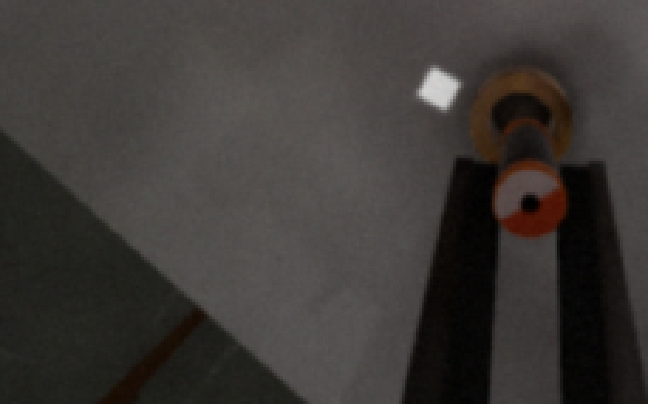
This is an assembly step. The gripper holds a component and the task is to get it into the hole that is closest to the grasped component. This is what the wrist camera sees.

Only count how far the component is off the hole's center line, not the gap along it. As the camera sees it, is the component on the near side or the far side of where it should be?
the near side
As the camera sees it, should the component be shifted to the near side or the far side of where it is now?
the far side
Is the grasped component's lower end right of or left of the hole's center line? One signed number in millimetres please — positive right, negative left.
2
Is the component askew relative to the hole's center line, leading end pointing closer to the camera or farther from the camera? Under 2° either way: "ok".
farther
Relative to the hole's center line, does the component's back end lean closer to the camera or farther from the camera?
closer
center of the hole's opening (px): (520, 125)
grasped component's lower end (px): (525, 142)
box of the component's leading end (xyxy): [501, 118, 549, 165]
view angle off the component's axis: 14°
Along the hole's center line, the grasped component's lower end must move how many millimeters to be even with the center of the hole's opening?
Hard to tell at this size: about 10 to 31 mm. A closer look would settle it.
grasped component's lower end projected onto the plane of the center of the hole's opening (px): (526, 120)
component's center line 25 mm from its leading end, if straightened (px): (525, 170)
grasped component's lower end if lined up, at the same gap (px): (519, 148)
